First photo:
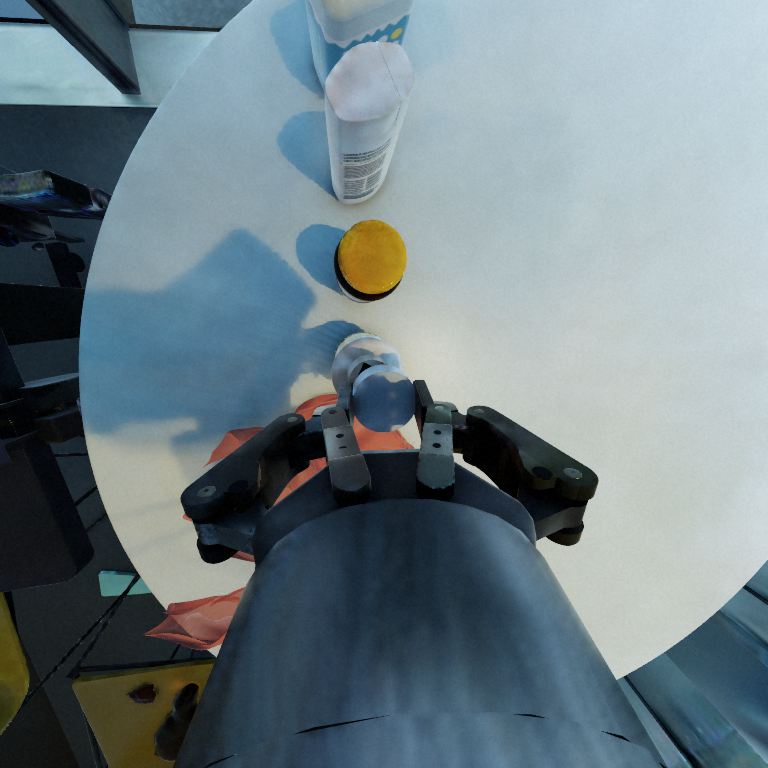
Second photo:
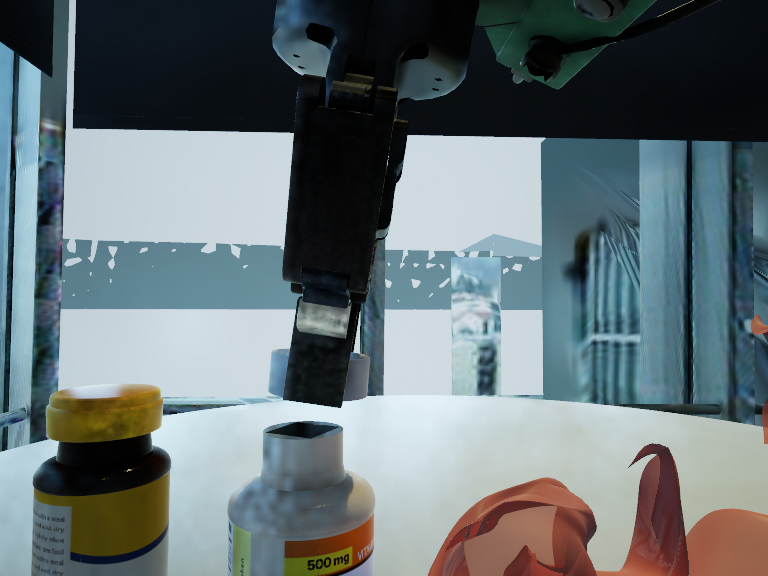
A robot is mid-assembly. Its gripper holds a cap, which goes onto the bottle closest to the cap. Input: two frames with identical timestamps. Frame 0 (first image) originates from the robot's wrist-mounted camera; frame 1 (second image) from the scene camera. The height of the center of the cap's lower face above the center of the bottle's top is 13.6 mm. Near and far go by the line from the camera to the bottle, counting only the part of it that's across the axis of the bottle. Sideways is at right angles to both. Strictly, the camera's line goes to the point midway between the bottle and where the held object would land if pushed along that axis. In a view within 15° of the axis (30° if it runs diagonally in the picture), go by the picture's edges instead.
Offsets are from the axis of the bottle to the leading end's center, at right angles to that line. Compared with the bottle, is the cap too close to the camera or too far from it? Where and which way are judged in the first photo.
Too far
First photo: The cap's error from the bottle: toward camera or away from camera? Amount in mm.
Away from camera, 6.6 mm.
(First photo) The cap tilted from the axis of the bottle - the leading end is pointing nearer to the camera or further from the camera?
Nearer
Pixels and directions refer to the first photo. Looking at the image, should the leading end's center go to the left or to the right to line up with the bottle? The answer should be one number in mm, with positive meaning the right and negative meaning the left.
-3.1
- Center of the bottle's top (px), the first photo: (371, 382)
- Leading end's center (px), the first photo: (382, 394)
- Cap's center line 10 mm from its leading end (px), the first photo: (384, 399)
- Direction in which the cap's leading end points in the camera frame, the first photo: [-0.13, -0.30, 0.94]
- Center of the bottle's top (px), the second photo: (303, 429)
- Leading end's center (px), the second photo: (318, 392)
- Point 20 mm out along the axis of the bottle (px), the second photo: (303, 377)
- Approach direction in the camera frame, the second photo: [0.00, 1.00, -0.04]
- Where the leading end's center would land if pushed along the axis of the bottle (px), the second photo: (317, 426)
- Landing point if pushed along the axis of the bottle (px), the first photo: (379, 389)
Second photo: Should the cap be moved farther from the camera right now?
No
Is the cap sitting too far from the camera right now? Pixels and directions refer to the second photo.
Yes
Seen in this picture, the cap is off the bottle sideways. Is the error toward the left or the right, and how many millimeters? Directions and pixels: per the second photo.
Toward the right, 5.7 mm
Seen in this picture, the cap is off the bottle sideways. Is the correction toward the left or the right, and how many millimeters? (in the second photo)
Toward the left, 5.7 mm
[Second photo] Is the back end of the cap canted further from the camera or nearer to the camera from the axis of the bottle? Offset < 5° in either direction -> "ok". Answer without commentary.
ok
